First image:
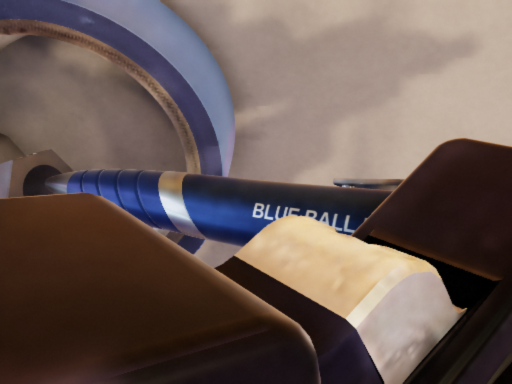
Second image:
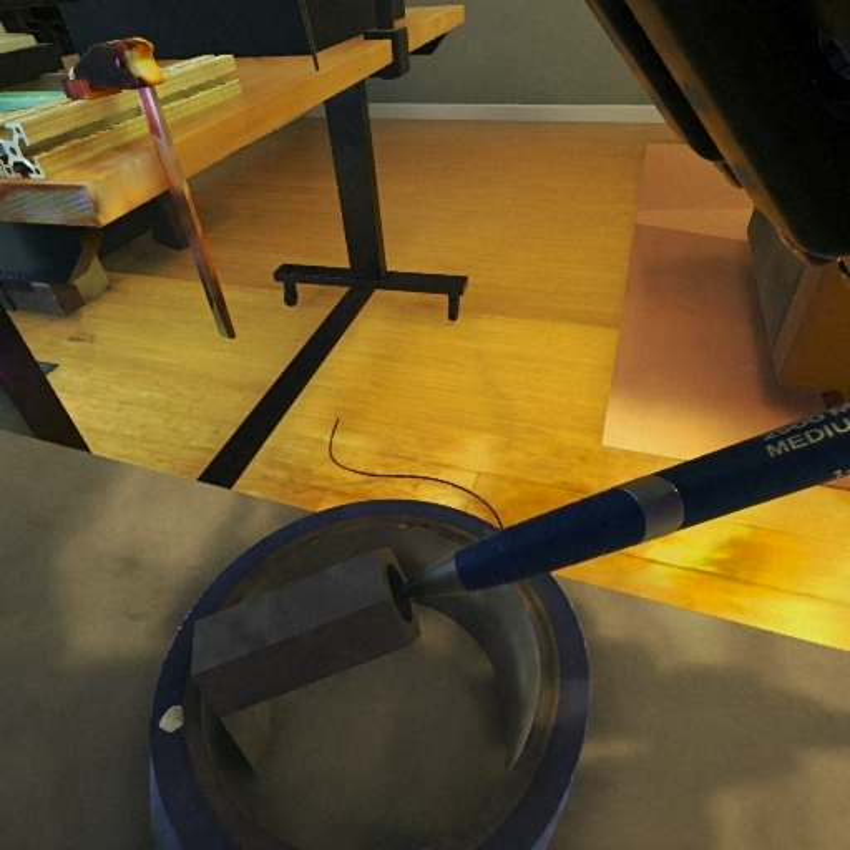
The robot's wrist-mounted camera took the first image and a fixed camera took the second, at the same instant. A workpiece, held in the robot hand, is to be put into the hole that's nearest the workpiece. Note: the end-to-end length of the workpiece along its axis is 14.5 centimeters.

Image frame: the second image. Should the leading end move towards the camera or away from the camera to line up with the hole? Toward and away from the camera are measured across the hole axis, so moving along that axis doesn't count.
Towards
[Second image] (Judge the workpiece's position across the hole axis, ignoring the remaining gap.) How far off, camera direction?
2.0 mm too far from the camera.
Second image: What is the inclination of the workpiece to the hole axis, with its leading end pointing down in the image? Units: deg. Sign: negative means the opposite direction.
-2
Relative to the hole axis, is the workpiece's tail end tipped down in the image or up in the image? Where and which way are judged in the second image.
Down
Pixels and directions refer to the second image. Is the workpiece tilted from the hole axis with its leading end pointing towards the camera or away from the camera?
Away
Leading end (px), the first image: [49, 183]
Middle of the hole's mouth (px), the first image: [46, 191]
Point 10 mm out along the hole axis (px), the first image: [70, 184]
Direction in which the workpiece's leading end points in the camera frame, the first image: [-0.78, -0.10, 0.62]
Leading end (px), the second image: [405, 591]
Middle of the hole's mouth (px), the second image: [400, 593]
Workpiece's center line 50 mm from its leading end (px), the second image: [642, 509]
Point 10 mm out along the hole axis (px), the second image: [444, 575]
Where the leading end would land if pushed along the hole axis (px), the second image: [402, 592]
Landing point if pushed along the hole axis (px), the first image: [48, 183]
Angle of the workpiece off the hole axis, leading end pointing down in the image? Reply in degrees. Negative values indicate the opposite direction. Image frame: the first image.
-13
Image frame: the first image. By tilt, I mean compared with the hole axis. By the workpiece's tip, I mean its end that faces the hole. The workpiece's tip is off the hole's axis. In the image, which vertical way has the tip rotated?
Up
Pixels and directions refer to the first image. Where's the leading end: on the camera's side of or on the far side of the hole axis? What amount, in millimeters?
Far side, 1.0 mm
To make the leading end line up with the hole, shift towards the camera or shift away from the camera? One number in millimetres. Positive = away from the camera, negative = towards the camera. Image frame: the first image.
-1.0
